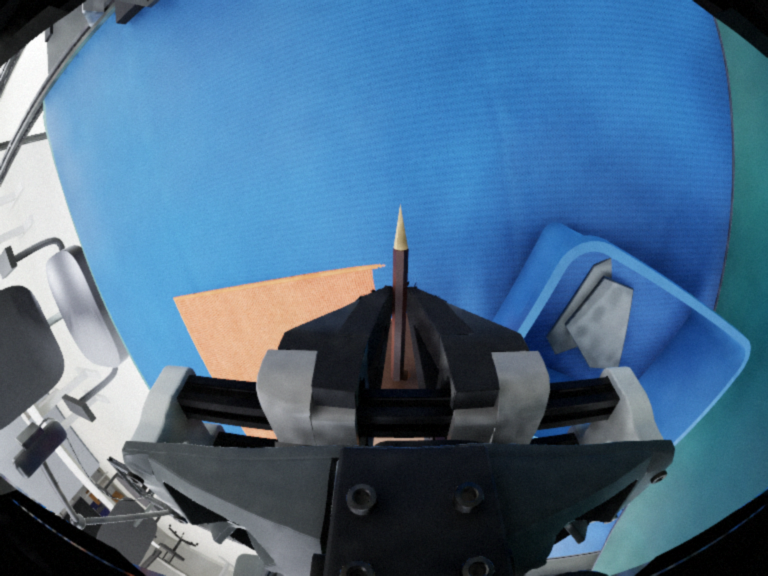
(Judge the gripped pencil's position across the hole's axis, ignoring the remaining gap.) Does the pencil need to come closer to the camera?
No.
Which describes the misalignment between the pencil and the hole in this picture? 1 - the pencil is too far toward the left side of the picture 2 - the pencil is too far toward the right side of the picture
1
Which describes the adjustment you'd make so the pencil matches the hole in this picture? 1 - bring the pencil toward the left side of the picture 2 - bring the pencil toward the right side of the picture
2
